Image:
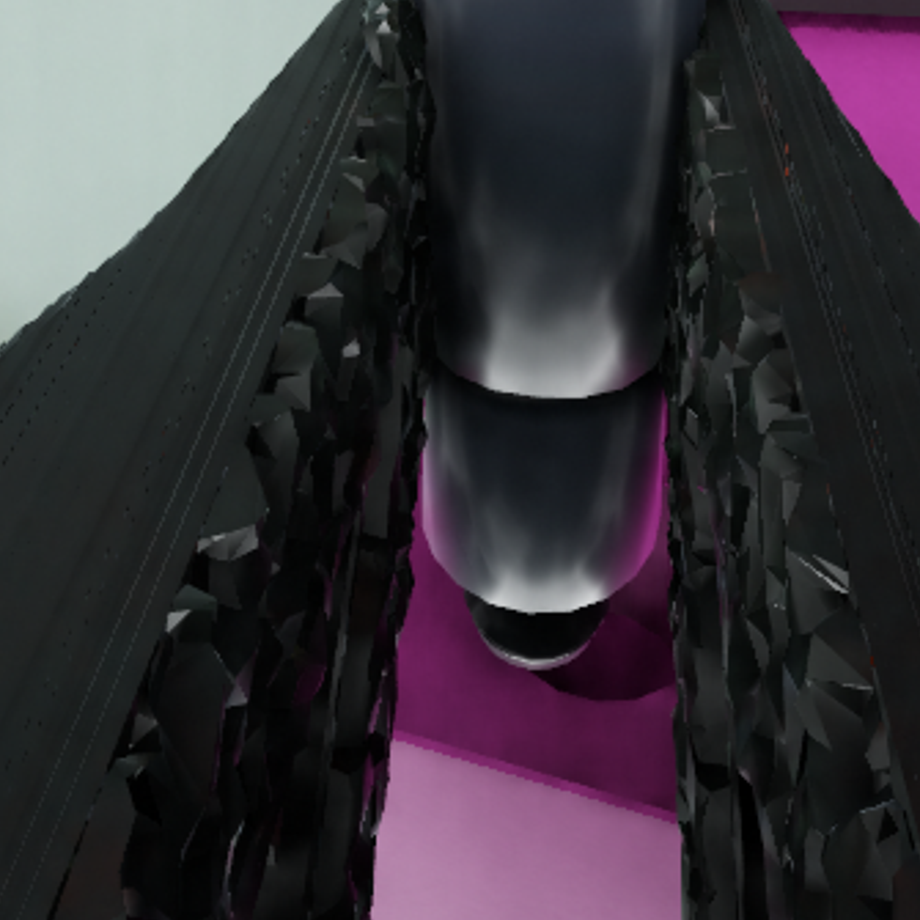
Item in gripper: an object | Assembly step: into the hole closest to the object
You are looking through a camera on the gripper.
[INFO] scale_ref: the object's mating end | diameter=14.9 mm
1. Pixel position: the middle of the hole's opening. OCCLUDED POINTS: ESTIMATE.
[603, 575]
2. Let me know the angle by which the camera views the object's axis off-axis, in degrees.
41°
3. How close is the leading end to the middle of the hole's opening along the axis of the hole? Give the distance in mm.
2.7 mm
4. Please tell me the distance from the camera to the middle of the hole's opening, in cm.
12.5 cm
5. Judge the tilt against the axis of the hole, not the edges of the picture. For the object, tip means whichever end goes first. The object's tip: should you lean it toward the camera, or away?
away
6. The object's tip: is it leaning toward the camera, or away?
toward
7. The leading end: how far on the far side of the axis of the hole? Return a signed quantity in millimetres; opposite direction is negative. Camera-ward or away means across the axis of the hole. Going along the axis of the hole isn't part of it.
-4.5
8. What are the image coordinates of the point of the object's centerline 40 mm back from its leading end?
[555, 68]
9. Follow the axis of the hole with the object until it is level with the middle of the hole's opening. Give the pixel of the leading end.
[535, 637]
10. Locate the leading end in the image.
[536, 612]
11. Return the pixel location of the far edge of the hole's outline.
[609, 464]
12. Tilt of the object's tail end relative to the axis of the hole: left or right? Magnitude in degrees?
left, 1°
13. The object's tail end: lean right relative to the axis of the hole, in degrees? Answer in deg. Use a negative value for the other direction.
-1
